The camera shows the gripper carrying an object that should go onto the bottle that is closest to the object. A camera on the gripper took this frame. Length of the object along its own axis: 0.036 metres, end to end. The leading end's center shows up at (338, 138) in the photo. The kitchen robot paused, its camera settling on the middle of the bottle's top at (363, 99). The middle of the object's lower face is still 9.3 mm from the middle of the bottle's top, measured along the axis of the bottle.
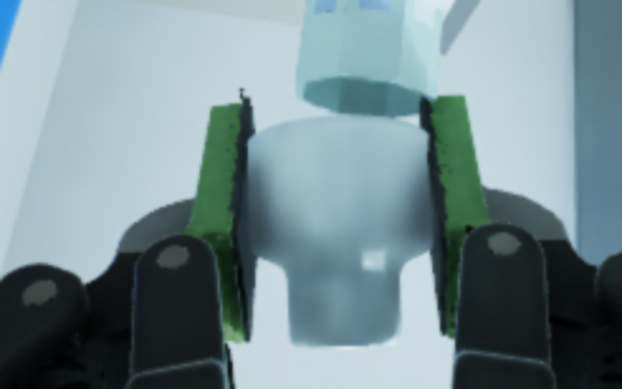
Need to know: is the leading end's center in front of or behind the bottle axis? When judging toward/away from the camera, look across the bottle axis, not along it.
In front

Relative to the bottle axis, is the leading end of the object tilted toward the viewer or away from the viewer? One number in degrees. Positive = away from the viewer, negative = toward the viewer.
0

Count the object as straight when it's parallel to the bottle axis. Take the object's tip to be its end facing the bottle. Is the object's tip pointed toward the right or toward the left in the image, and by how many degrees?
Toward the left, 9°

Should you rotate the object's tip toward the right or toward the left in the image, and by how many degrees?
Toward the right, 9°
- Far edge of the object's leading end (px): (337, 160)
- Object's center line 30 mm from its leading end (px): (344, 309)
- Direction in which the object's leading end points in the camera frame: [-0.03, -0.91, 0.42]
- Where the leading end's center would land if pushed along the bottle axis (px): (344, 91)
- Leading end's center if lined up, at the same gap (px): (358, 145)
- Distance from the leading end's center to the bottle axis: 5.1 mm
